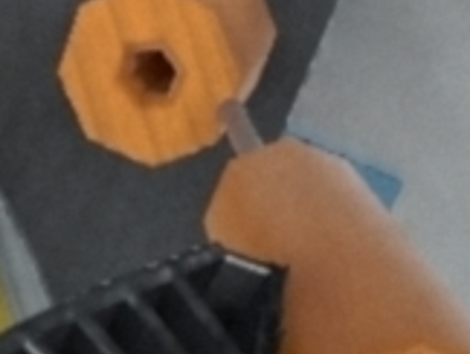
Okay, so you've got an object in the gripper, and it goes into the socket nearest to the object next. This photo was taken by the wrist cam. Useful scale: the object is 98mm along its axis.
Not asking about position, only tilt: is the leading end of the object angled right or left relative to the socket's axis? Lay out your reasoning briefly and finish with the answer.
Leading end at [229, 110]
50 mm back along its center line: [288, 222]
If it were straight, that would be at [154, 216]
The difference has a component of 131.4 px right
At about 11.02 px/mm, that's 131.4 / 11.02 = 11.9 mm
Its rear end leans asin(11.9 / 50) = 14° that way, so its leading end points left
=> left

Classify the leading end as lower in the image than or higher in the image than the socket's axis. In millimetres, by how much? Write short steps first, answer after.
Leading end at [229, 110], socket at [149, 75]
Gap along the axis ≈ 2.8 mm
Pushed straight in, it lands at [232, 106]
Its miss has a component of 30.2 px down in the image
Scale that way ≈ 7.9 px/mm
Offset = 30.2 / 7.9 = 3.8 mm
=> lower, 3.8 mm

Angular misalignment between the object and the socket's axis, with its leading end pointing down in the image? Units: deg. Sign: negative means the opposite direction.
-1

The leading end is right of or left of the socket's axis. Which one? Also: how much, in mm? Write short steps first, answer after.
Leading end at [229, 110], socket at [149, 75]
Gap along the axis ≈ 2.8 mm
Pushed straight in, it lands at [232, 106]
Its miss has a component of 81.6 px right
Scale that way ≈ 7.73 px/mm
Offset = 81.6 / 7.73 = 10.6 mm
=> right, 10.6 mm

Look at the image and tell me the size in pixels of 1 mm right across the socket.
7.7

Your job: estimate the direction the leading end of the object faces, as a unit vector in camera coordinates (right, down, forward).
[-0.18, -0.40, 0.90]

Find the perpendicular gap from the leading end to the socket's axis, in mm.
11.2 mm
